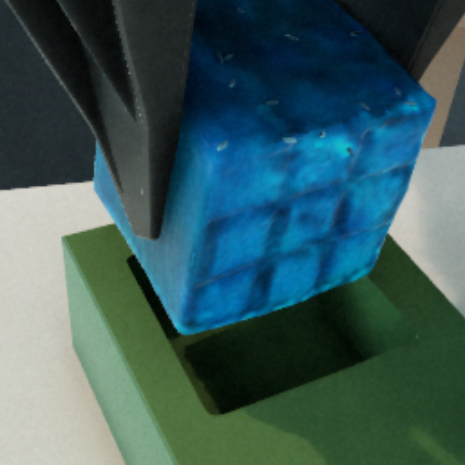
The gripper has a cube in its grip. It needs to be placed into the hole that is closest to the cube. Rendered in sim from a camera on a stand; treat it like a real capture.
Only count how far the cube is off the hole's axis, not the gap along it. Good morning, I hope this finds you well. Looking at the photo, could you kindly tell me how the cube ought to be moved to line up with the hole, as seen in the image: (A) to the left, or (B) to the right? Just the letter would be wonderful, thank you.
B
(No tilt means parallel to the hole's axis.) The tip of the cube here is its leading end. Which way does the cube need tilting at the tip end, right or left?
Right
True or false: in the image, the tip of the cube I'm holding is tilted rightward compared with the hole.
False
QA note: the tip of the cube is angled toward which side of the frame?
Left
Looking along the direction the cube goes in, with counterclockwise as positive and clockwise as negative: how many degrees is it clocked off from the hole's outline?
3.2°
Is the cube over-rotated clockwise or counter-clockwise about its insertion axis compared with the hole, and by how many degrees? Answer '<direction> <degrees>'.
counter-clockwise 3.2
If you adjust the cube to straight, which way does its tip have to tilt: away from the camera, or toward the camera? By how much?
Toward the camera, 4.0 degrees
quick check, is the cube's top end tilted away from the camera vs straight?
no
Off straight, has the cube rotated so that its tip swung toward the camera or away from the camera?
Away from the camera
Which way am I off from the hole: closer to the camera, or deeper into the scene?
Deeper into the scene.
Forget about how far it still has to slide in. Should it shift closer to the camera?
Yes
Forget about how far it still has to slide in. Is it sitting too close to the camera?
No
